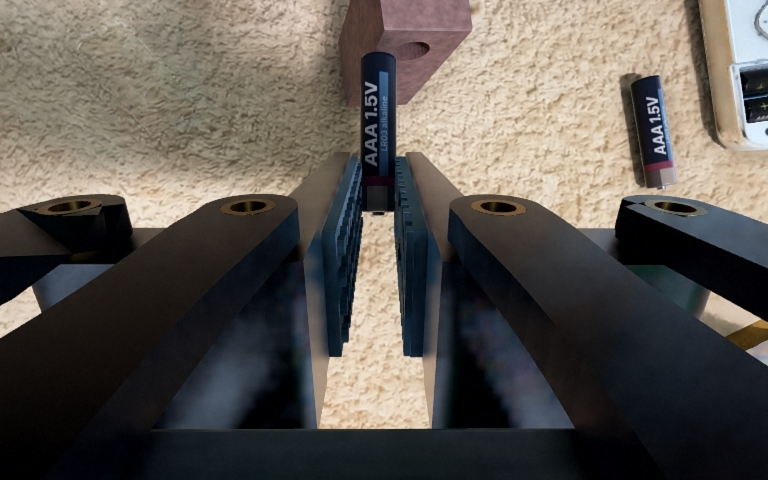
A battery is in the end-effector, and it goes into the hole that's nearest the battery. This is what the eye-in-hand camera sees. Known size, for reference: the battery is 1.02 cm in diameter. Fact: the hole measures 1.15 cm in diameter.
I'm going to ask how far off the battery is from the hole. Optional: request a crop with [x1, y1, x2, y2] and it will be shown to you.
[250, 0, 480, 230]
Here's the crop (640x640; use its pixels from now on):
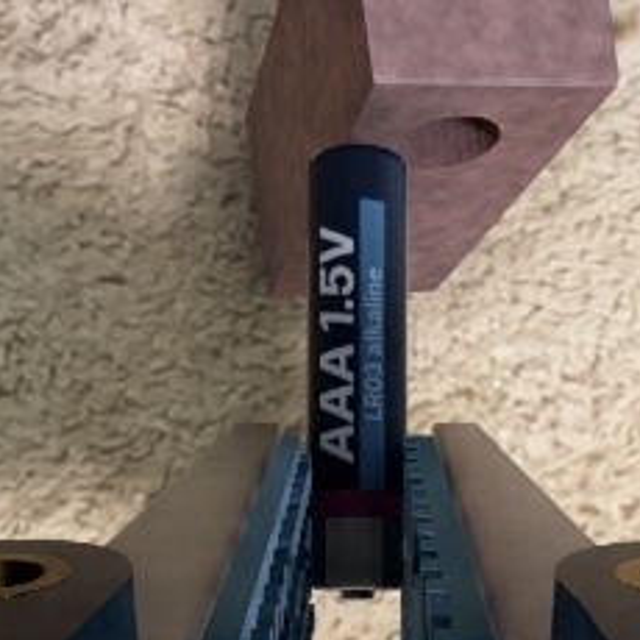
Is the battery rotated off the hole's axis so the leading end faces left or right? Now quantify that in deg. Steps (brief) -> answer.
Leading end at (357, 163)
30 mm back along its center line: (357, 458)
If it were straight, that would be at (395, 456)
The difference has a component of 37.7 px left
At about 9.8 px/mm, that's 37.7 / 9.8 = 3.8 mm
Its rear end leans asin(3.8 / 30) = 7° that way, so its leading end points right
Answer: right, 7°
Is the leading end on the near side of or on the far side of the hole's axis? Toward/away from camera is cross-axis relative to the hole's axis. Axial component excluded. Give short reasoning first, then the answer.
Leading end at (357, 163), hole at (445, 143)
Gap along the axis ≈ 2.9 mm
Pushed straight in, it lands at (353, 134)
Its miss has a component of 24.7 px to the near side
Scale that way ≈ 4.46 px/mm
Offset = 24.7 / 4.46 = 5.5 mm
Answer: near side
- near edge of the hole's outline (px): (444, 117)
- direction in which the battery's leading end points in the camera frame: [0.00, -1.00, -0.01]
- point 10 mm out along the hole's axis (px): (458, 237)
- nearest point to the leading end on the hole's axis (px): (449, 171)
